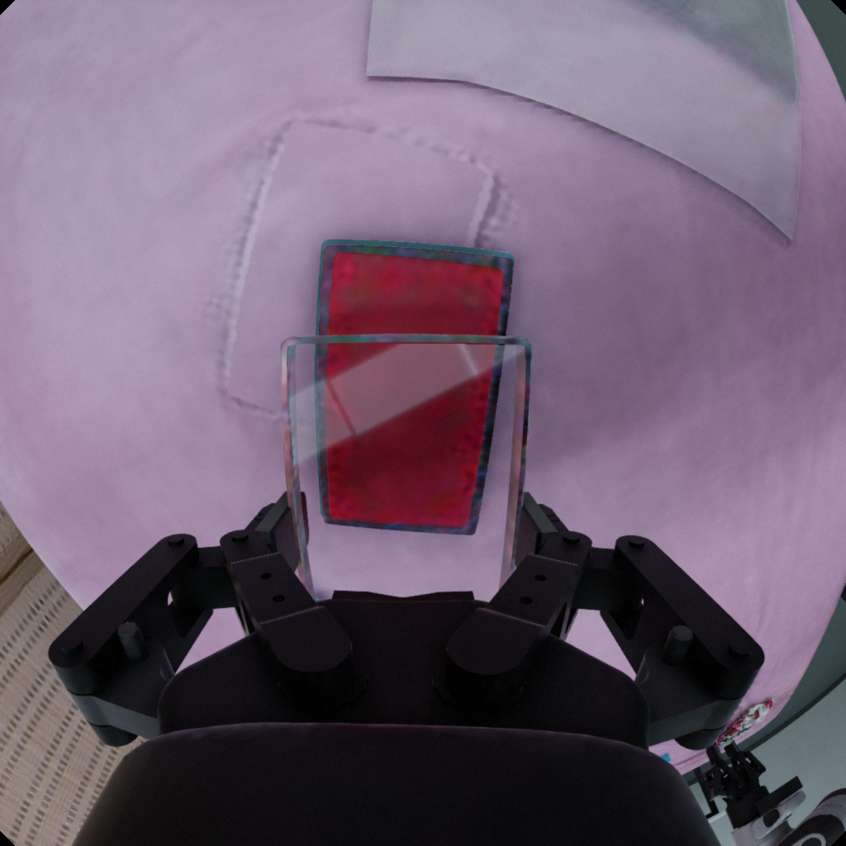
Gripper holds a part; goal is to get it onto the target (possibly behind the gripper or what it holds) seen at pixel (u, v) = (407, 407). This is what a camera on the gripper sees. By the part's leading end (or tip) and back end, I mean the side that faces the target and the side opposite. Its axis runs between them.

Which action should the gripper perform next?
Tilt the part's back end 8° further from the camera, pivoting on its leading end. Turn it 4° clockwise, as seen from its back end. Move the part 1 mm to the right and 31 mm nearer to the camera. Then push it straight on.
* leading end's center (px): (404, 521)
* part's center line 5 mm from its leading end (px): (404, 528)
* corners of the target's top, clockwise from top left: (320, 243), (515, 258), (476, 536), (321, 528)
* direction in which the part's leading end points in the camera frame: [-0.03, -0.23, 0.97]
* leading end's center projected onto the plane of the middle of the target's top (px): (405, 476)
